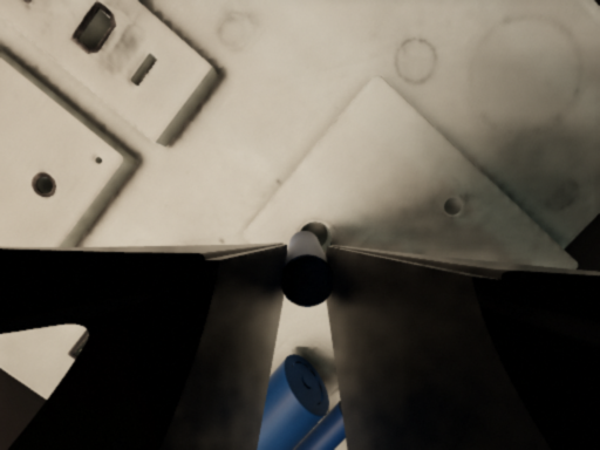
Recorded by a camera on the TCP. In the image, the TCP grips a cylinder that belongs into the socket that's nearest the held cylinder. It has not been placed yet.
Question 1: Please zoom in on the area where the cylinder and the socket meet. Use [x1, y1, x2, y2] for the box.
[240, 200, 360, 320]
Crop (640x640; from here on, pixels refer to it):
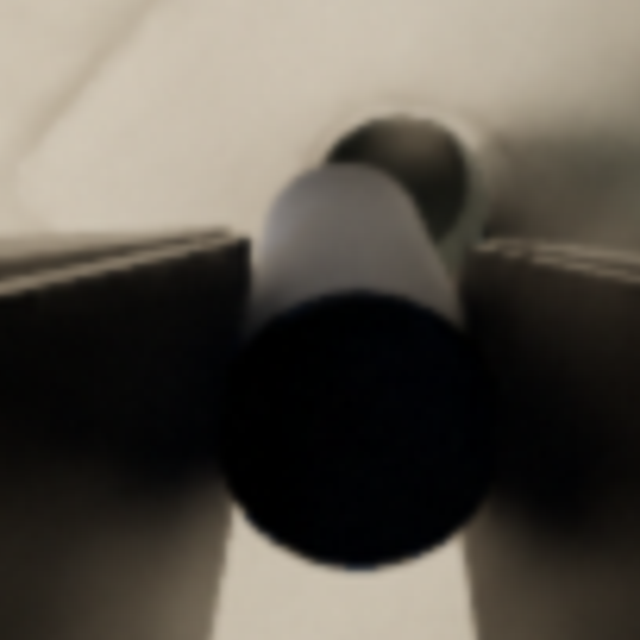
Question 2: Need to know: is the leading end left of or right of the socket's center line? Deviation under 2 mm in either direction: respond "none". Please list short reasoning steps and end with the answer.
Leading end at [342, 240], socket at [400, 203]
Gap along the axis ≈ 1.2 mm
Pushed straight in, it lands at [341, 238]
Its miss has a component of 58.7 px left
Scale that way ≈ 10.16 px/mm
Offset = 58.7 / 10.16 = 5.8 mm
Answer: Left
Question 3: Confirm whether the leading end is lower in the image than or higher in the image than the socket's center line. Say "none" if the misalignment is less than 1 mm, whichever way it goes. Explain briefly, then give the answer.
Leading end at [342, 240], socket at [400, 203]
Gap along the axis ≈ 1.2 mm
Pushed straight in, it lands at [341, 238]
Its miss has a component of 34.9 px down in the image
Scale that way ≈ 10.03 px/mm
Offset = 34.9 / 10.03 = 3.5 mm
Answer: Lower
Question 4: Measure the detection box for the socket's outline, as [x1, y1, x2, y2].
[313, 116, 487, 288]
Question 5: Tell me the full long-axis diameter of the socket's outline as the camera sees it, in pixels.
176 px
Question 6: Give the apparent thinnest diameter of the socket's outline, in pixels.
172 px
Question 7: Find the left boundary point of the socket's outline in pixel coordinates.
[312, 203]
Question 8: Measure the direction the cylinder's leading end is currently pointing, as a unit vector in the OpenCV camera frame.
[0.00, -0.11, 0.99]
